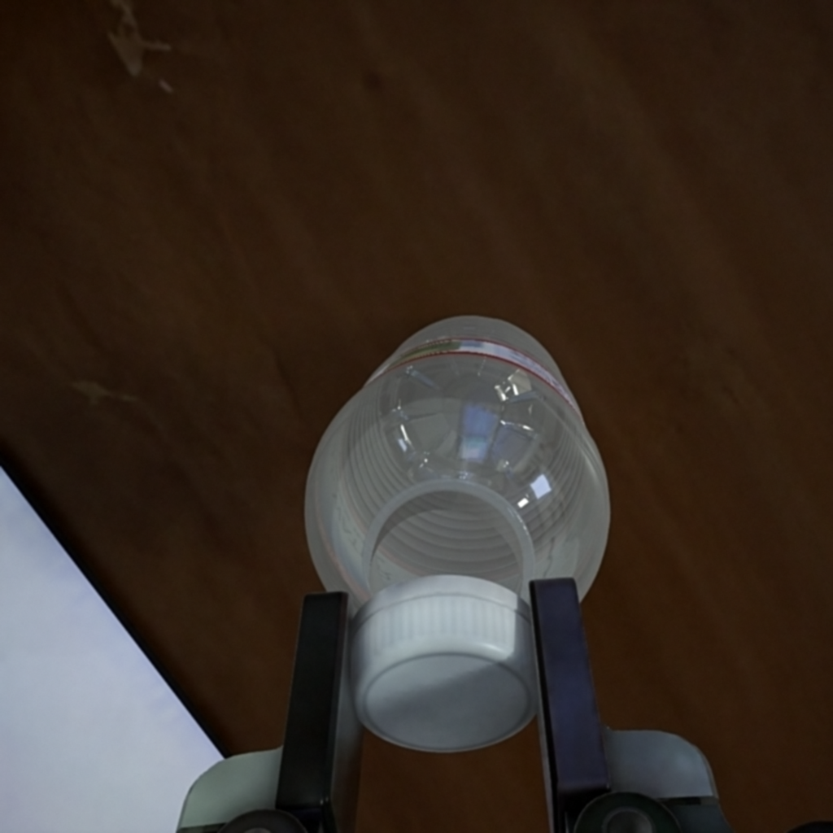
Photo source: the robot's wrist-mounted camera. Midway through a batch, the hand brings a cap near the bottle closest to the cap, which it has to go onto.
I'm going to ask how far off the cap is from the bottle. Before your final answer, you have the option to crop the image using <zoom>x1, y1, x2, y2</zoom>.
<zoom>250, 433, 650, 833</zoom>
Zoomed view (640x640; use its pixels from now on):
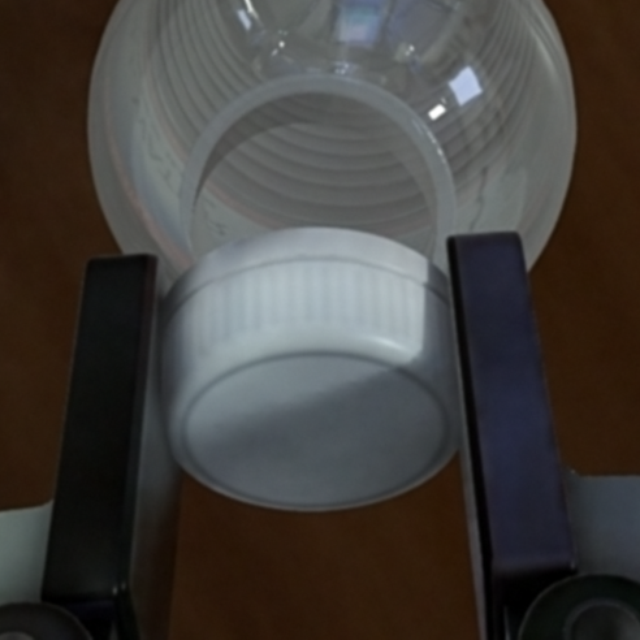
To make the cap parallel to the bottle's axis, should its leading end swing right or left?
right
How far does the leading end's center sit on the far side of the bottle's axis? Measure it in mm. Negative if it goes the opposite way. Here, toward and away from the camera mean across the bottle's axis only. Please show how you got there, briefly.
Leading end at (311, 325), bottle at (311, 241)
Gap along the axis ≈ 10.3 mm
Pushed straight on, it lands at (316, 287)
Its miss has a component of 44.4 px to the far side
Scale that way ≈ 9.52 px/mm
Offset = 44.4 / 9.52 = 4.7 mm
Final answer: 4.7
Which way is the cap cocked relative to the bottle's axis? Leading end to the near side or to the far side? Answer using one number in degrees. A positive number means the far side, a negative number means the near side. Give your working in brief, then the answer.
If it were straight, the cap would be seen about 22° from end-on
It's seen about 53° from end-on
Its back end leans 53 - 22 = 31° to the far side, so its leading end points to the near side
Final answer: -31
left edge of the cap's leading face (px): (158, 319)
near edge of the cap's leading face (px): (339, 226)
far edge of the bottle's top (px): (294, 357)
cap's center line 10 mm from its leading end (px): (314, 416)
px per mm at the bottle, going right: 10.0
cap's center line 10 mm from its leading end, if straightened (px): (305, 368)
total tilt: 31 degrees
